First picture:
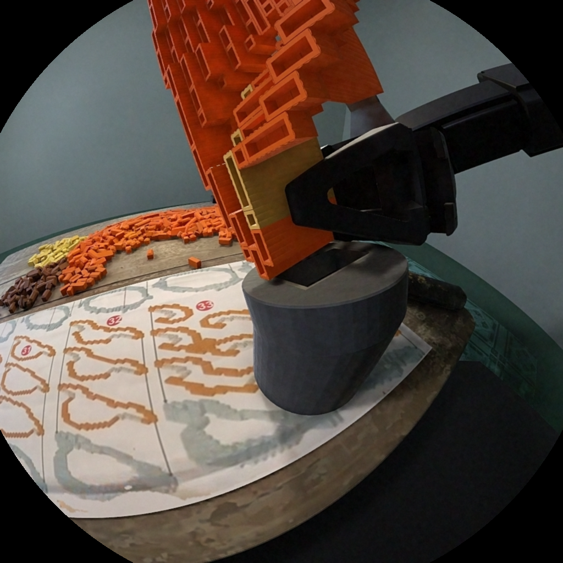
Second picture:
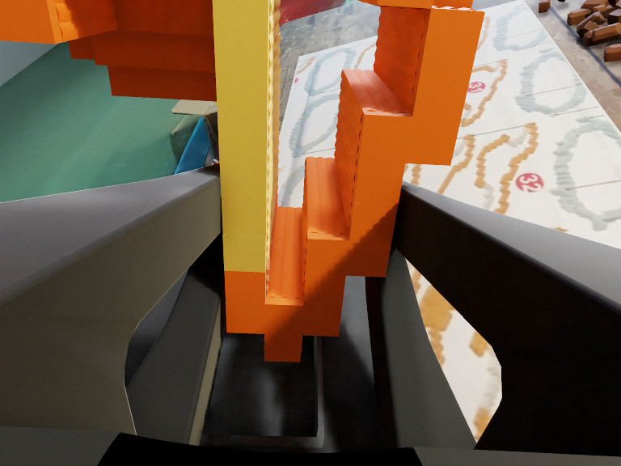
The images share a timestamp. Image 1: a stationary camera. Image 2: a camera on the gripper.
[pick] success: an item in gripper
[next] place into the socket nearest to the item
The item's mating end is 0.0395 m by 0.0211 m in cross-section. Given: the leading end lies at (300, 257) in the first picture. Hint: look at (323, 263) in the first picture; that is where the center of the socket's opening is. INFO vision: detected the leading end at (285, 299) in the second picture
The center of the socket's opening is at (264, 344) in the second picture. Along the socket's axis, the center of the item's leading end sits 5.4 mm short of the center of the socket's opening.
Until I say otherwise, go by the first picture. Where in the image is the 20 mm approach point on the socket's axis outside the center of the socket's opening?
(316, 219)
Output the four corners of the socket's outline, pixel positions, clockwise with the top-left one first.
(271, 275), (333, 248), (369, 252), (307, 287)
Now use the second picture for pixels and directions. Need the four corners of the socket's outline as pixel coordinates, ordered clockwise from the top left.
(225, 278), (315, 281), (318, 437), (190, 434)
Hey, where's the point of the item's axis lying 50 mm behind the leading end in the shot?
(294, 72)
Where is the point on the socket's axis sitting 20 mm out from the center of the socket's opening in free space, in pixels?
(262, 277)
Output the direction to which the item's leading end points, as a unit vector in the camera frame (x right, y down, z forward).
[-0.06, 0.87, 0.49]
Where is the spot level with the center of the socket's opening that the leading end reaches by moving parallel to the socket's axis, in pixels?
(285, 315)
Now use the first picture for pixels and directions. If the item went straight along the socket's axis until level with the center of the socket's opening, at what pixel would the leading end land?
(302, 268)
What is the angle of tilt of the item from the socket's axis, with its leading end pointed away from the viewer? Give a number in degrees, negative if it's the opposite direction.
4
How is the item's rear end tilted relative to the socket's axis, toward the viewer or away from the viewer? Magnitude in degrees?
Toward, 4 deg
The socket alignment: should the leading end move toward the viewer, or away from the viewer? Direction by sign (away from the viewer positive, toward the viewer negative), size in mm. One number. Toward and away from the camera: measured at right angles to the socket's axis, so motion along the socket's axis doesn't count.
3
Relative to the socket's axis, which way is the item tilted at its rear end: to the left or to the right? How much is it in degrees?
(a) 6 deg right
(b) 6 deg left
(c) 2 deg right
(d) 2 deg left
b
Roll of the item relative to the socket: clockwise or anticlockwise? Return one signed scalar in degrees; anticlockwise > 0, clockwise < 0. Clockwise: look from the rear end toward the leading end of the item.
0
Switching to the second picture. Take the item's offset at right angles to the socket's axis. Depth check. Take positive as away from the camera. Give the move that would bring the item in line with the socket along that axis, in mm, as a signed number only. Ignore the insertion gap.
-9
